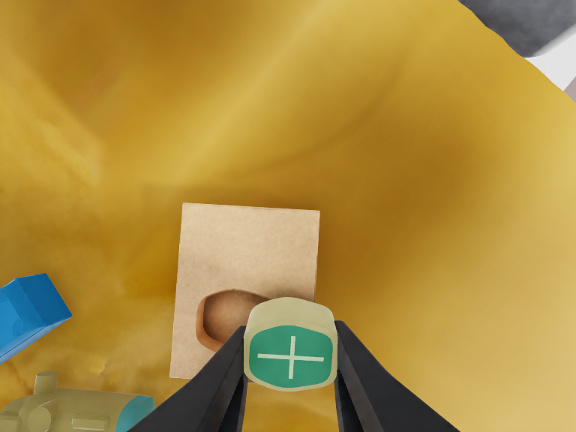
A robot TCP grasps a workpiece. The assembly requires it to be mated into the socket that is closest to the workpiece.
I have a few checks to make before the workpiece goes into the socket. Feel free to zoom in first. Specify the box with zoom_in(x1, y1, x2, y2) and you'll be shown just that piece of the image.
zoom_in(110, 132, 410, 432)
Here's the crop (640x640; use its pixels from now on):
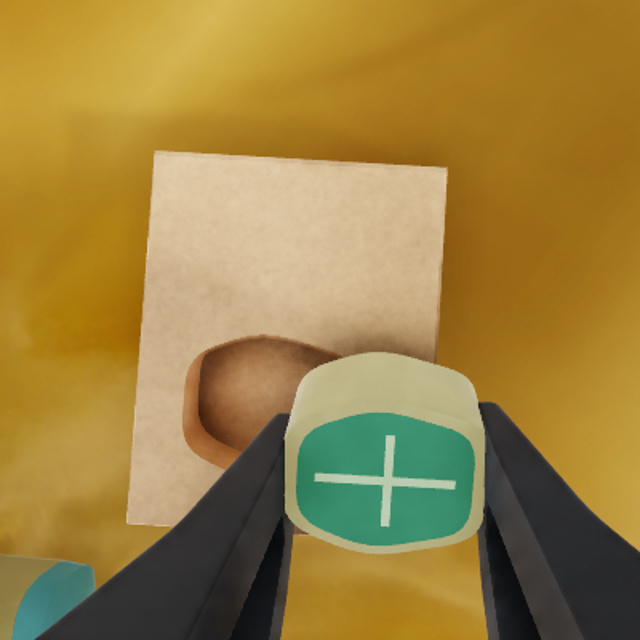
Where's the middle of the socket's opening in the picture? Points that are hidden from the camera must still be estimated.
[269, 407]
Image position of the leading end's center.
[384, 422]
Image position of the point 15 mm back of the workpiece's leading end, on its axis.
[384, 476]
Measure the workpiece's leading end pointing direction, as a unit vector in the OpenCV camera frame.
[0.01, -0.15, 0.99]
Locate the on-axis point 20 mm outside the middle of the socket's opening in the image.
[245, 446]
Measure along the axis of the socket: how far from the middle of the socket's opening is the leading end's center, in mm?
7.5 mm
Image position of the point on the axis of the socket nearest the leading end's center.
[261, 420]
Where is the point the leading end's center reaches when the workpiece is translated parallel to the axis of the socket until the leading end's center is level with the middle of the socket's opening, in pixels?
[384, 409]
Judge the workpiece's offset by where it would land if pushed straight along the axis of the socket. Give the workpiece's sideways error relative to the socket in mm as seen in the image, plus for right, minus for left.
+19.8 mm
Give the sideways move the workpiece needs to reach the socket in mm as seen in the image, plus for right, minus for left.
-19.8 mm
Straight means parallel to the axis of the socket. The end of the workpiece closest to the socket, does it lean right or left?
It leans left.
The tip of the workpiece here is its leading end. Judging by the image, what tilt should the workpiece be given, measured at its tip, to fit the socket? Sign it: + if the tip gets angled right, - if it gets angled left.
3°
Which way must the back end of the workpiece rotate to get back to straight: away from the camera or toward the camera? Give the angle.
Toward the camera, 11°
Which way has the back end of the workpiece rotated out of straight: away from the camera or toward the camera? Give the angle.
Away from the camera, 11°
